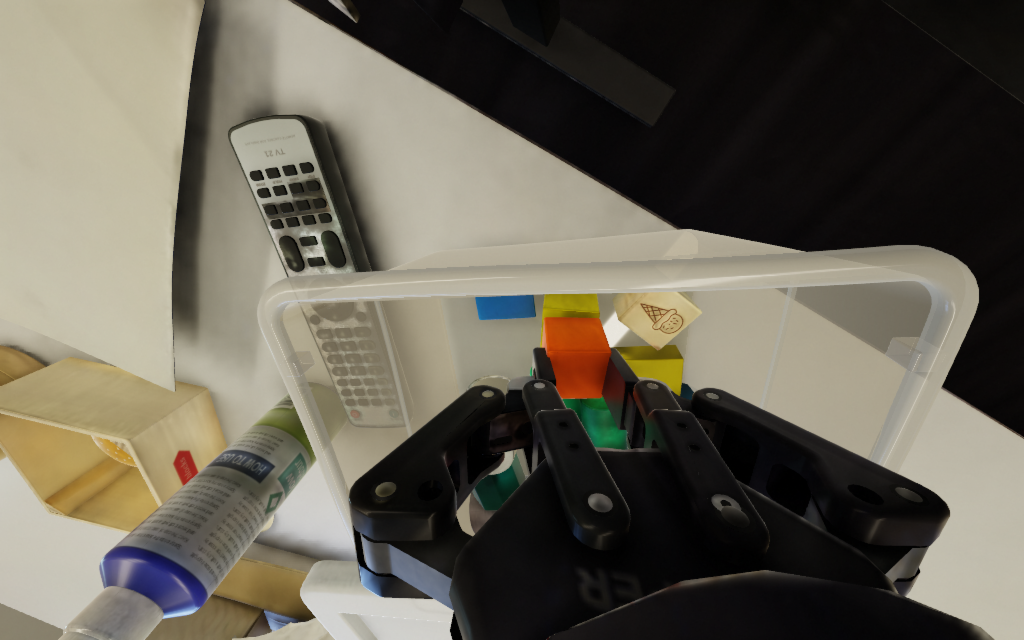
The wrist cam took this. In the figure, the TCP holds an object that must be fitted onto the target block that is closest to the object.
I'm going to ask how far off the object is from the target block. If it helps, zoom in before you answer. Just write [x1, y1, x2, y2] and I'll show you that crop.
[520, 260, 650, 390]
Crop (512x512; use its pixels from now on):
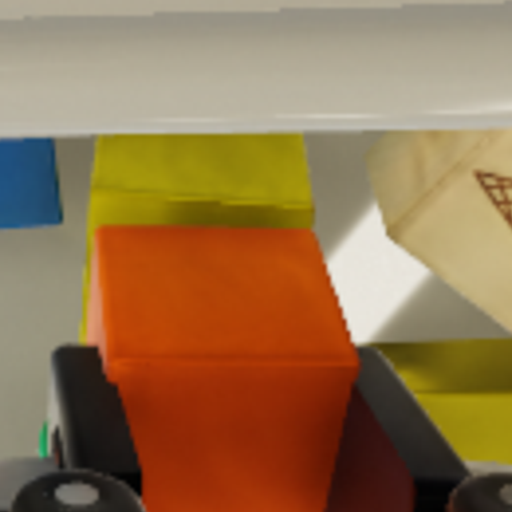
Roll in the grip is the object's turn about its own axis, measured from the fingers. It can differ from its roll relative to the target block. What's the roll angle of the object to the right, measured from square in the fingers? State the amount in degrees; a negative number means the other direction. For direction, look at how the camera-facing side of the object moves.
0
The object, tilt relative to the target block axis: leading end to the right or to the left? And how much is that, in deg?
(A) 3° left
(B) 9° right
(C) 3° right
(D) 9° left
D
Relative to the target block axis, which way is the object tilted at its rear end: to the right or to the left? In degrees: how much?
right, 9°
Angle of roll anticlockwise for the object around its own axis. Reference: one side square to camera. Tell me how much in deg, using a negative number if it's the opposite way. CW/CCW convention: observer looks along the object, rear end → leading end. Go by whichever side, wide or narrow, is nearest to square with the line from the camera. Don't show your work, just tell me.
-17
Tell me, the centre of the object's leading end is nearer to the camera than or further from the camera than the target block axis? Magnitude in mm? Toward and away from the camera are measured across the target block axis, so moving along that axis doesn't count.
0.0 mm
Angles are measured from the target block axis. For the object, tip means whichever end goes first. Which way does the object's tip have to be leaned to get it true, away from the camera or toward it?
Away
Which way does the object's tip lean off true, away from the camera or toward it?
Toward
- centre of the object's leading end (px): [192, 315]
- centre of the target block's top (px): [193, 296]
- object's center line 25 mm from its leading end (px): [224, 441]
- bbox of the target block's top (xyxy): [77, 191, 319, 396]
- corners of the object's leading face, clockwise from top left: [94, 221], [316, 222], [282, 401], [79, 401]
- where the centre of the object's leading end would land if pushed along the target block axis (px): [192, 296]
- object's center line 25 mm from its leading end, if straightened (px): [193, 419]
